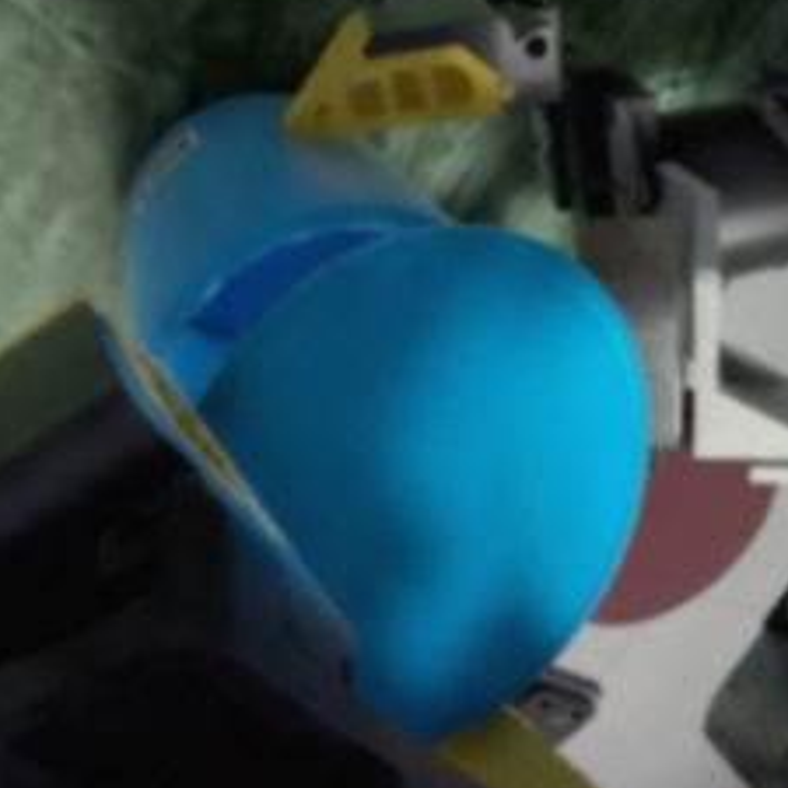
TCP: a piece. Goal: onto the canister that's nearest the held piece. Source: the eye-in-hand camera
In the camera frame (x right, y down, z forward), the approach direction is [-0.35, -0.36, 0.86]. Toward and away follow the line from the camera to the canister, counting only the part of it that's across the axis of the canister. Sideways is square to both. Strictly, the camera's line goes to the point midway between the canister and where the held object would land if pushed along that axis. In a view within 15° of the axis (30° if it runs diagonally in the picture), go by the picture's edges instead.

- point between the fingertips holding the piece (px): (303, 557)
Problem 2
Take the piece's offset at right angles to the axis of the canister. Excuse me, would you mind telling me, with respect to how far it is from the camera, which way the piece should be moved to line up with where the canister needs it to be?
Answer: Farther from the camera
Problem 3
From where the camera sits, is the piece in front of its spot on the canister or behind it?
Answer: in front
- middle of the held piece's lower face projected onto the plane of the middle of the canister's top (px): (340, 342)
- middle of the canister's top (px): (344, 395)
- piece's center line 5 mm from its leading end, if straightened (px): (446, 529)
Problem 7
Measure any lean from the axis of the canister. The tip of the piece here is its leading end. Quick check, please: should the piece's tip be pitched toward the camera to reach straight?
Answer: Yes
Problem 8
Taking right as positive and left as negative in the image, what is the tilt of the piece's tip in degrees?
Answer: -18°
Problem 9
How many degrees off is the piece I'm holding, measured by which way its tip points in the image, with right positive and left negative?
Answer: -18°
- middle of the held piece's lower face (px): (436, 511)
